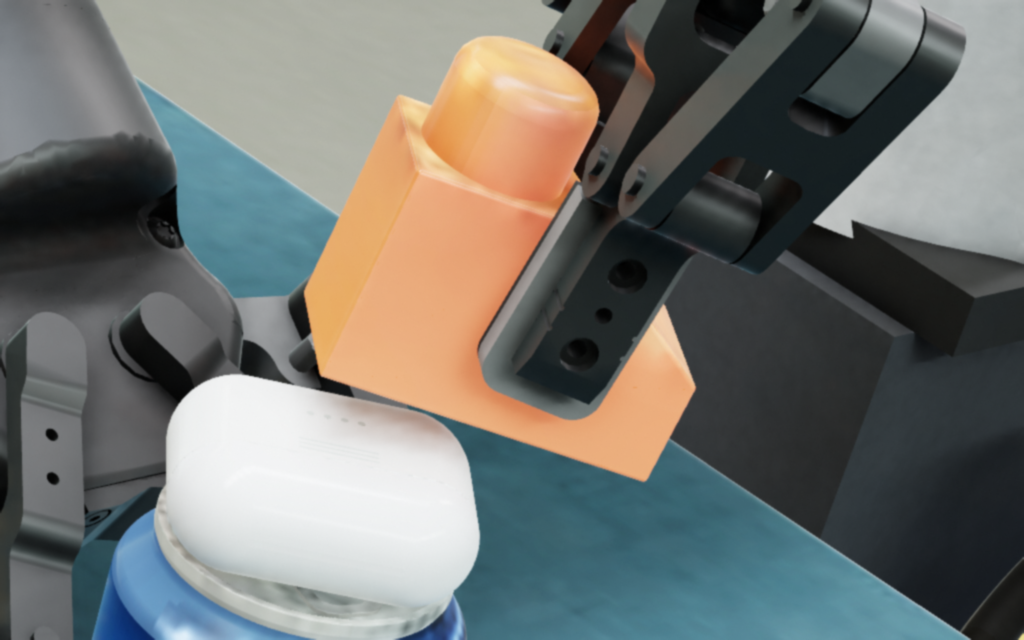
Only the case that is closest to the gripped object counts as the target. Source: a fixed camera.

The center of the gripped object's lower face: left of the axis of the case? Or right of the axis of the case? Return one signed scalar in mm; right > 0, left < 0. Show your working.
Bottom at (473, 387), case at (337, 435)
Gap along the axis ≈ 7.2 mm
Pushed straight on, it lands at (461, 423)
Its miss has a component of 115.1 px right
Scale that way ≈ 5.86 px/mm
Offset = 115.1 / 5.86 = 19.6 mm
Answer: 19.6
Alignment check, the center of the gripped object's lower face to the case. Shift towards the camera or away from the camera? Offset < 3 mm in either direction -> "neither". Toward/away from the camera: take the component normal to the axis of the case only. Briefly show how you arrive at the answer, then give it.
Bottom at (473, 387), case at (337, 435)
Gap along the axis ≈ 7.2 mm
Pushed straight on, it lands at (461, 423)
Its miss has a component of 47.7 px away from the camera
Scale that way ≈ 2.65 px/mm
Offset = 47.7 / 2.65 = 18.0 mm
Answer: towards
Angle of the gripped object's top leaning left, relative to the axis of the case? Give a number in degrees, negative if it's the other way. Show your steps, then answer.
Bottom at (473, 387)
30 mm back along its center line: (546, 243)
If it were straight, that would be at (521, 235)
The difference has a component of 26.2 px right
At about 5.92 px/mm, that's 26.2 / 5.92 = 4.4 mm
Its top leans asin(4.4 / 30) = 8° that way, so its bottom points left
Answer: -8
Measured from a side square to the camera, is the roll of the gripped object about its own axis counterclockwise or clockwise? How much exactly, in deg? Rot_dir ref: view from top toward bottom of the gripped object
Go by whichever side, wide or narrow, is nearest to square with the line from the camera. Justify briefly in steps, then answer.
Across its bottom, its midline runs from (310, 333) to (631, 440)
Square to the camera, that would run from (314, 307) to (632, 468)
So it's rolled about 20° counterclockwise
Answer: 20° counterclockwise
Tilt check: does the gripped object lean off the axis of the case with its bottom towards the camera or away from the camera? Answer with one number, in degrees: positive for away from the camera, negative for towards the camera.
-1
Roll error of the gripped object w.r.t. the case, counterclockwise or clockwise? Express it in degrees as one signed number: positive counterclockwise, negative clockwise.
4
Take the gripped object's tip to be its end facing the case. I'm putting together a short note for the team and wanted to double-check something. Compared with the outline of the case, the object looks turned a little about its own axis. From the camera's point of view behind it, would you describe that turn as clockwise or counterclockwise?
Counterclockwise
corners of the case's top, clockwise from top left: (217, 363), (448, 412), (462, 510), (220, 460)
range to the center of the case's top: 60.6 cm
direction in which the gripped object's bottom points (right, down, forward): [-0.42, 0.82, 0.39]
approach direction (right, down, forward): [-0.28, 0.87, 0.42]
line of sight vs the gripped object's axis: 66°
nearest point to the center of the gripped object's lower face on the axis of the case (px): (348, 398)
